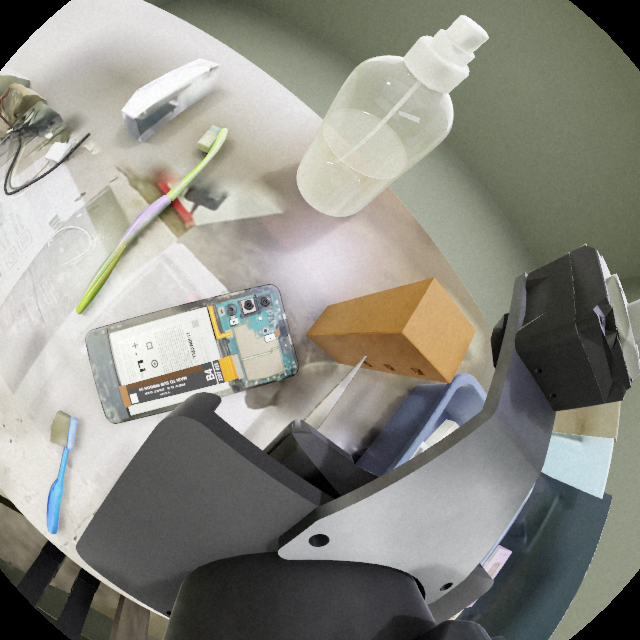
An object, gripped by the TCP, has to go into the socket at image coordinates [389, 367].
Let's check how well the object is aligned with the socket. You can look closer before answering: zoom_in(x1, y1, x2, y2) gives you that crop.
zoom_in(310, 310, 410, 410)
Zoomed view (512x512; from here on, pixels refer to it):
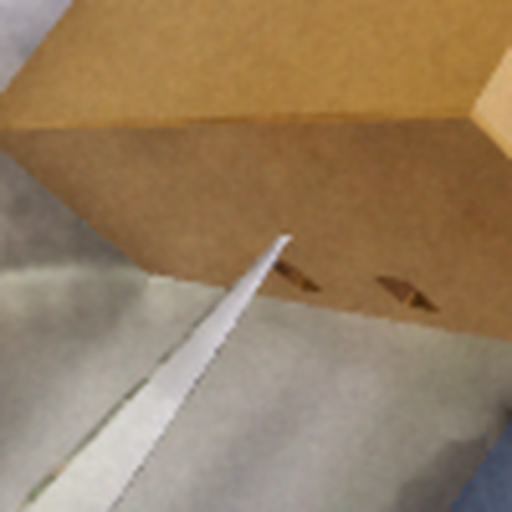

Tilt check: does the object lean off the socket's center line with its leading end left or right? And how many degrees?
Right, 3°

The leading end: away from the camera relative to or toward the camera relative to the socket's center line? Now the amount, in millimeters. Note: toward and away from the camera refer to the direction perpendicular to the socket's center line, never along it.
Toward, 3 mm

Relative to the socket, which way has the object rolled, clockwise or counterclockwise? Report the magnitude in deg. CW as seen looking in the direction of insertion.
Unclear from this view: probably between 14° clockwise and 31° counterclockwise. I'd look again from closer, or from another side.

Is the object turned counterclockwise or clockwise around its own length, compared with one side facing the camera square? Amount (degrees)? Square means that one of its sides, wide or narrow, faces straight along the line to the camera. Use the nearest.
Can't tell exactly from this view: probably between 34° clockwise and 12° counterclockwise. I'd look again from closer, or from another side.

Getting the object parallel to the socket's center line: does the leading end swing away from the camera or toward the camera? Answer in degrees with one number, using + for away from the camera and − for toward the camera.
0

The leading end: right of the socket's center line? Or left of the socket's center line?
Left

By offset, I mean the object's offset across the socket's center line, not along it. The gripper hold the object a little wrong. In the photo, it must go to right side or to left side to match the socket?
Right side
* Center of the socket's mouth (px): [406, 293]
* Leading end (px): [284, 235]
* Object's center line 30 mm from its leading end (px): [113, 451]
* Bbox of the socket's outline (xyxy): [371, 275, 442, 312]
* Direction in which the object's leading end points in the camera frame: [0.63, -0.73, 0.26]
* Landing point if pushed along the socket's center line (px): [299, 214]
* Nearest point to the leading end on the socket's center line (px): [392, 315]
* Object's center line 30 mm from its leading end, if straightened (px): [126, 460]
